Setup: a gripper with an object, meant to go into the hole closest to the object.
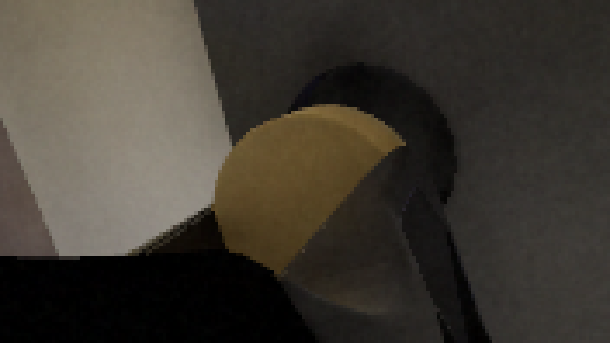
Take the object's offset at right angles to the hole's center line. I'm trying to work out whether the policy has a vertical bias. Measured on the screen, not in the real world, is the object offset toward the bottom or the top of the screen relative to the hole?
Bottom
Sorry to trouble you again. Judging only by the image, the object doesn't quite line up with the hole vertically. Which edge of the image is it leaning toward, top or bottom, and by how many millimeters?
Bottom, 4 mm
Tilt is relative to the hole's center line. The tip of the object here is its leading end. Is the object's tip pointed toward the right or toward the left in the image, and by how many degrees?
Toward the left, 7°
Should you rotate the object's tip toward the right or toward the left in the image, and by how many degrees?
Toward the right, 7°
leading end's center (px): [332, 199]
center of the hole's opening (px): [364, 156]
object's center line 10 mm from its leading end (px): [313, 213]
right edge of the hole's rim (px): [456, 170]
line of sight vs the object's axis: 21°
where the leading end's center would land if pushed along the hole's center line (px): [360, 178]
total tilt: 10°
